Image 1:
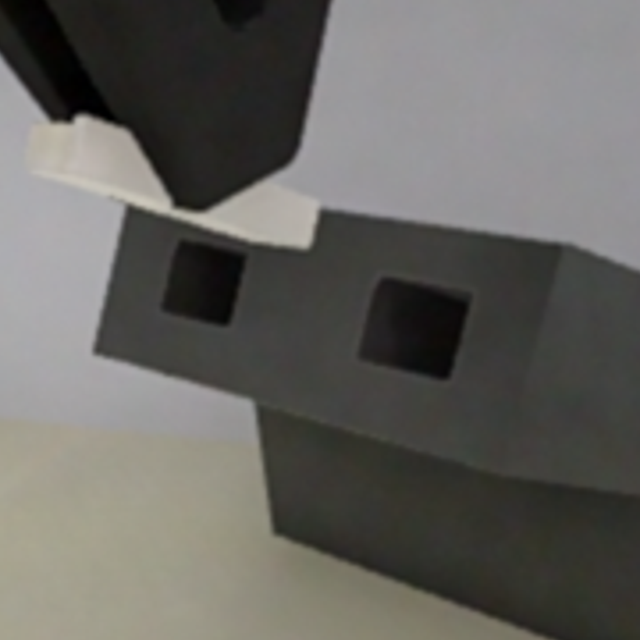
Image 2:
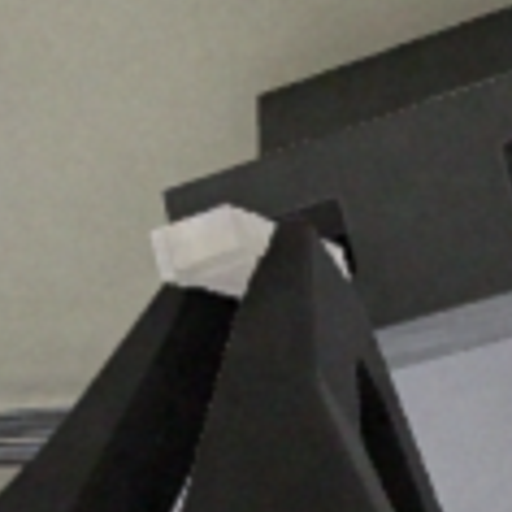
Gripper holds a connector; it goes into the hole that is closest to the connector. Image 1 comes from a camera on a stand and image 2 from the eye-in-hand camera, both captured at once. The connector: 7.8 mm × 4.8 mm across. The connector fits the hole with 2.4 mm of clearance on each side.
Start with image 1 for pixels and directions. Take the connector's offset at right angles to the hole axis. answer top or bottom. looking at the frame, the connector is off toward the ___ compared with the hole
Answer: top
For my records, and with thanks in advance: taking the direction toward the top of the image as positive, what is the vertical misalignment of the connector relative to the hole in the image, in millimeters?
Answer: +6.6 mm
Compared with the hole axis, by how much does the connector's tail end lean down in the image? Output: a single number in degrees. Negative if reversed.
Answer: 0
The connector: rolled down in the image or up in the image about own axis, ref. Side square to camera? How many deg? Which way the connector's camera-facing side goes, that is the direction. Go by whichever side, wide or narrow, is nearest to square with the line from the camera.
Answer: up, 8°
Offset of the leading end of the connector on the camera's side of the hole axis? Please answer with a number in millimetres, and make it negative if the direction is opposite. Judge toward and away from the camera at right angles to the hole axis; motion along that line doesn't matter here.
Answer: -6.8
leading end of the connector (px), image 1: (286, 221)
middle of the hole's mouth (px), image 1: (412, 327)
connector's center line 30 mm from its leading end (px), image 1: (61, 146)
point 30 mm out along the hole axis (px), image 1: (222, 277)
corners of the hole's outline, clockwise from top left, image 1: (377, 274), (474, 292), (449, 383), (355, 360)
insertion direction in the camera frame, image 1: [0.72, 0.07, 0.69]
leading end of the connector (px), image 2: (314, 279)
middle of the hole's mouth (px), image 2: (297, 252)
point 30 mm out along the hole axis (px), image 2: (192, 213)
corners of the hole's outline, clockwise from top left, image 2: (238, 228), (337, 196), (359, 276), (257, 307)
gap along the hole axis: 16.4 mm
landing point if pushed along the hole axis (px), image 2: (364, 296)
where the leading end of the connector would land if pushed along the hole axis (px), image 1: (382, 252)
